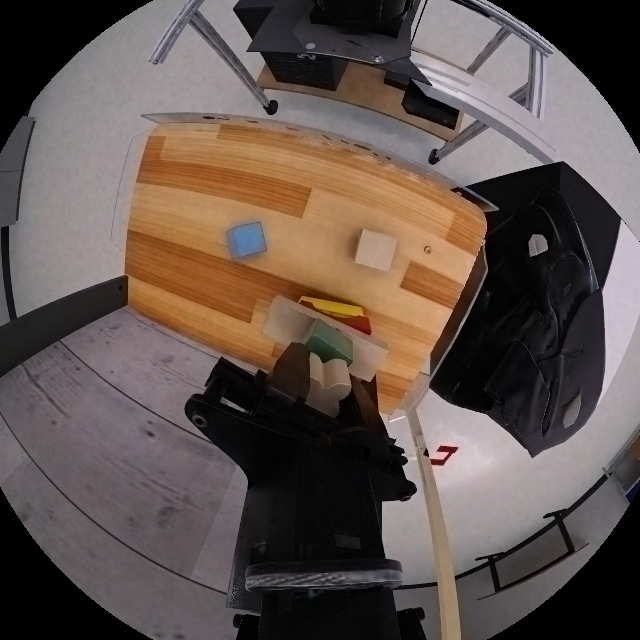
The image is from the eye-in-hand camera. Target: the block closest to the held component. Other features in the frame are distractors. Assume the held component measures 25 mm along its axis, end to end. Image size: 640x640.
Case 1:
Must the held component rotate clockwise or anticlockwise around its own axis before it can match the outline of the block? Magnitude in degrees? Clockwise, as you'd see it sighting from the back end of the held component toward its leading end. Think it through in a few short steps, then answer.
Across its leading end, its midline runs from [298, 368] to [339, 378]
Matched to the block, that would run from [301, 362] to [336, 382]
So it's rolled about 18° anticlockwise
Final answer: Clockwise, 18°

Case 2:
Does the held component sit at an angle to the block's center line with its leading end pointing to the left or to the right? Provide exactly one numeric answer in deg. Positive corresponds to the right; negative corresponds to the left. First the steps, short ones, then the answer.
Leading end at [319, 373]
20 mm back along its center line: [320, 394]
If it were straight, that would be at [315, 394]
The difference has a component of 5.1 px to the right
At about 2.02 px/mm, that's 5.1 / 2.02 = 2.5 mm
Its back end leans asin(2.5 / 20) = 7° that way, so its leading end points to the left
Final answer: -7

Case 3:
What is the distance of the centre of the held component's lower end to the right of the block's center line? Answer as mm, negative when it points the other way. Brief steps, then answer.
Leading end at [319, 373], block at [320, 365]
Gap along the axis ≈ 8.6 mm
Pushed straight on, it lands at [321, 365]
Its miss has a component of 0.7 px to the right
Scale that way ≈ 1.68 px/mm
Offset = 0.7 / 1.68 = 0.4 mm
Final answer: 0.4

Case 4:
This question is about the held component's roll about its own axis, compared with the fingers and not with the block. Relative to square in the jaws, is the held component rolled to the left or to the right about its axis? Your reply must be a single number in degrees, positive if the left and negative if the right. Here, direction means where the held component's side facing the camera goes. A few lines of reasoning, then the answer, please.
Across its leading end, its midline runs from [298, 368] to [339, 378]
Square in the fingers, that would run from [301, 362] to [336, 383]
So it's rolled about 18° to the left
Final answer: 18

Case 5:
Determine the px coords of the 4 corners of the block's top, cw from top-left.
[313, 334], [354, 361], [325, 392], [287, 368]

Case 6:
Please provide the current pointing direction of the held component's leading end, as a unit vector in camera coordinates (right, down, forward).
[-0.02, -0.34, 0.94]

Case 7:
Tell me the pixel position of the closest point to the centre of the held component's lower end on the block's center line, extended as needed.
[318, 373]

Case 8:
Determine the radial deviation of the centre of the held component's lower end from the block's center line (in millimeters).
0.5 mm
